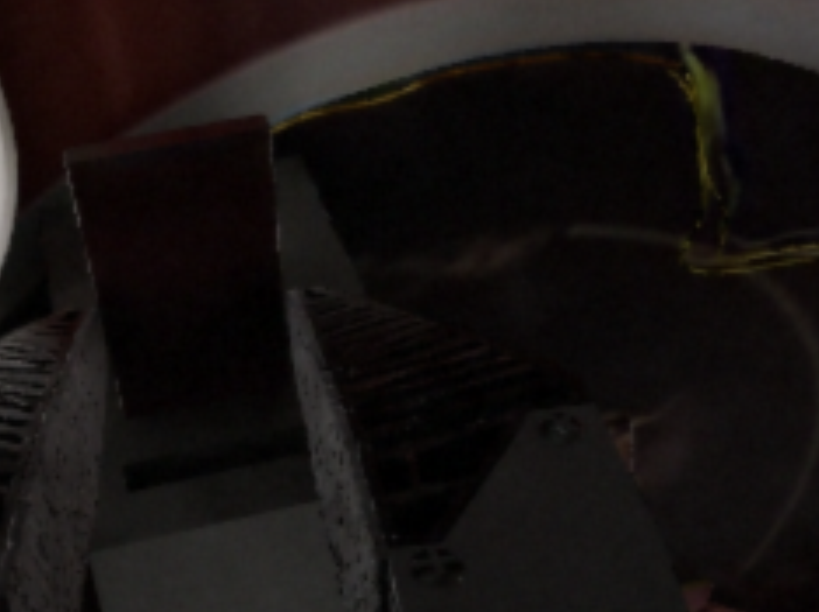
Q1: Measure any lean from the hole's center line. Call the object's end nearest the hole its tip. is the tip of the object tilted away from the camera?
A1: yes
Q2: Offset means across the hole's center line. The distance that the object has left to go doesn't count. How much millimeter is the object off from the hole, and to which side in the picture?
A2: 1 mm to the left
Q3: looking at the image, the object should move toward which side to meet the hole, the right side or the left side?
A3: the right side
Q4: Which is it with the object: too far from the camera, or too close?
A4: Too far from the camera, 9 mm.
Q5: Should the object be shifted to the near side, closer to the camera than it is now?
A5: Yes
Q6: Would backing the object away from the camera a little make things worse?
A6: Yes
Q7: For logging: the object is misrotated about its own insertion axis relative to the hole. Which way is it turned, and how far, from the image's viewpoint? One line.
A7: clockwise 2.6 degrees
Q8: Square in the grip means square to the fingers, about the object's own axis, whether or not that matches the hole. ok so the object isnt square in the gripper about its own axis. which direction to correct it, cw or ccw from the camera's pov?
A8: cw
